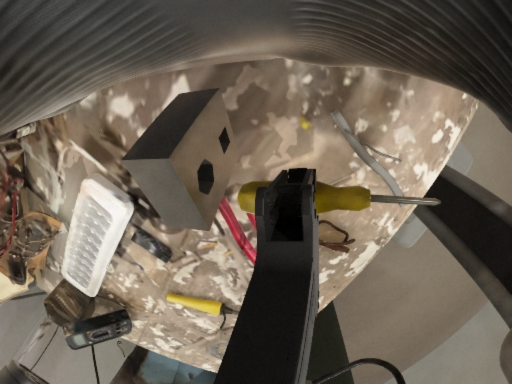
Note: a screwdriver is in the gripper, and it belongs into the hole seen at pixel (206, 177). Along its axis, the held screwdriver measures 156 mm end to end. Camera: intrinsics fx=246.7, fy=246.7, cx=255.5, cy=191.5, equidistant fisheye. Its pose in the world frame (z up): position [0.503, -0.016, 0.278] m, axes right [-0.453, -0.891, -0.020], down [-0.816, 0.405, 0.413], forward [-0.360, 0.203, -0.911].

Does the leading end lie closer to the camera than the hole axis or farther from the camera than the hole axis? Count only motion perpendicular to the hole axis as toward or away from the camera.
farther

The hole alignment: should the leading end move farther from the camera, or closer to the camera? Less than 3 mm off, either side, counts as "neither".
closer

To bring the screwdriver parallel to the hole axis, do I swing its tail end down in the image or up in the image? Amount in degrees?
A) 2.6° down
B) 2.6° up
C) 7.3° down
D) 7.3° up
A

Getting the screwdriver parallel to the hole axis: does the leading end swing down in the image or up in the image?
up

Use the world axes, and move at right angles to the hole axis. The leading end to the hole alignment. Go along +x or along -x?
+x

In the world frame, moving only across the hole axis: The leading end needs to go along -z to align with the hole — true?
no

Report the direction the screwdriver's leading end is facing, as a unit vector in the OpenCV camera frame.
[-0.94, 0.00, 0.35]

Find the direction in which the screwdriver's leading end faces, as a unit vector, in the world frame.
[0.30, 0.91, -0.30]

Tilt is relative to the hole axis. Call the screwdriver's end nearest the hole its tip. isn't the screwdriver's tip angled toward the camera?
no

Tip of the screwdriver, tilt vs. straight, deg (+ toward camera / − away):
-4.2°

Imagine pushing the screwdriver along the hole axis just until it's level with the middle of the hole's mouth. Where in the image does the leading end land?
(216, 196)

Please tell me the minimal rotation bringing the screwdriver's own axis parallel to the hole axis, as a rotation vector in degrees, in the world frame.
[2, -2, -4]

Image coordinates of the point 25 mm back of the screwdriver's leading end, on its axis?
(270, 198)

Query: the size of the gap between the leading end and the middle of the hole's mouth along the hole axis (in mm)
20.9

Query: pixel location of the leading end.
(240, 198)
